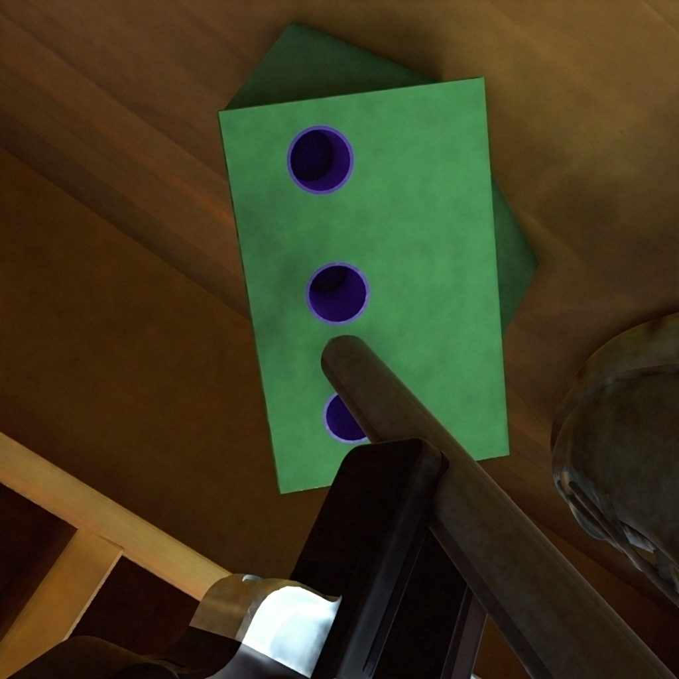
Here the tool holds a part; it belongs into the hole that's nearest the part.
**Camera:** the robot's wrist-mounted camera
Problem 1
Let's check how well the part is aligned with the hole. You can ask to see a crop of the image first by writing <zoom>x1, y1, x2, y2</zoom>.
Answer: <zoom>230, 210, 460, 440</zoom>
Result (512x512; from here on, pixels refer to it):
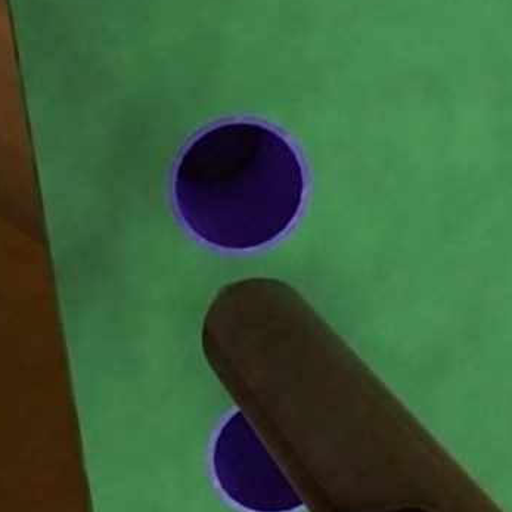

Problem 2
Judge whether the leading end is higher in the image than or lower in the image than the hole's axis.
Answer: lower

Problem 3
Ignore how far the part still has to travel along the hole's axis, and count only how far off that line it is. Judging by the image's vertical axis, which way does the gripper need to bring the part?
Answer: Up

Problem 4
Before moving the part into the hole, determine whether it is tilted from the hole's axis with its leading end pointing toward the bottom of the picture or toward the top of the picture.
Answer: up

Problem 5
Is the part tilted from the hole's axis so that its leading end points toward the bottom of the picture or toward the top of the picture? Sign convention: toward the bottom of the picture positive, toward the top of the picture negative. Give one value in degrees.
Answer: -3

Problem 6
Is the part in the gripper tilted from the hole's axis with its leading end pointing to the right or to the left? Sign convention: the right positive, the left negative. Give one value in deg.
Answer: -8
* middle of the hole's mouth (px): (239, 186)
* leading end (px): (228, 296)
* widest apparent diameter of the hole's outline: 128 px
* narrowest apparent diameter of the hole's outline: 124 px
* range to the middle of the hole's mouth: 20.1 cm

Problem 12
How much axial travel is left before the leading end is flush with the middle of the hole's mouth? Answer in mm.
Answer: Unclear when looking along the axis: roughly 11 to 32 mm. A side view would help.
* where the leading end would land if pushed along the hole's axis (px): (213, 259)
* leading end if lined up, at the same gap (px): (256, 217)
